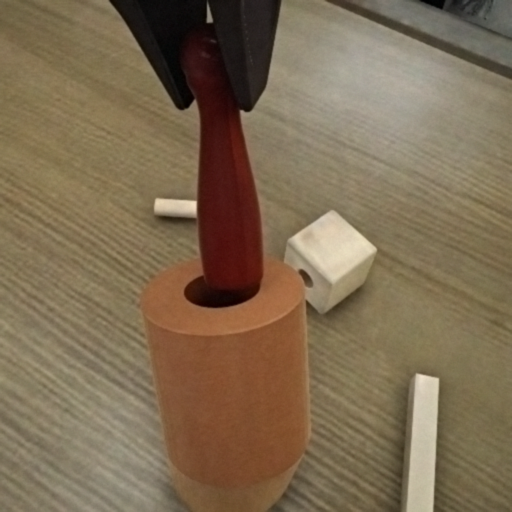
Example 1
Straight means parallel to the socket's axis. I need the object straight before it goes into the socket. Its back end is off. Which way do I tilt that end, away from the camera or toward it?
Toward the camera.

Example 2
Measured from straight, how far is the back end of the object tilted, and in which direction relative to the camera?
3°, away from the camera

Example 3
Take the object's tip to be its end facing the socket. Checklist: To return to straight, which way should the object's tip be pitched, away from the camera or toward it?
The tip should be pitched 3° away from the camera.

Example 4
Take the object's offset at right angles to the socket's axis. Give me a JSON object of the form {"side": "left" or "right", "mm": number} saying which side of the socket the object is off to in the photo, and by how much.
{"side": "right", "mm": 3.9}

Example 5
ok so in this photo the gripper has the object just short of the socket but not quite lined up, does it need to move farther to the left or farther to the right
farther to the left

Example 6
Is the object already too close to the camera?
No

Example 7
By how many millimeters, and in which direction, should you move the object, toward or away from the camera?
2.8 mm toward the camera
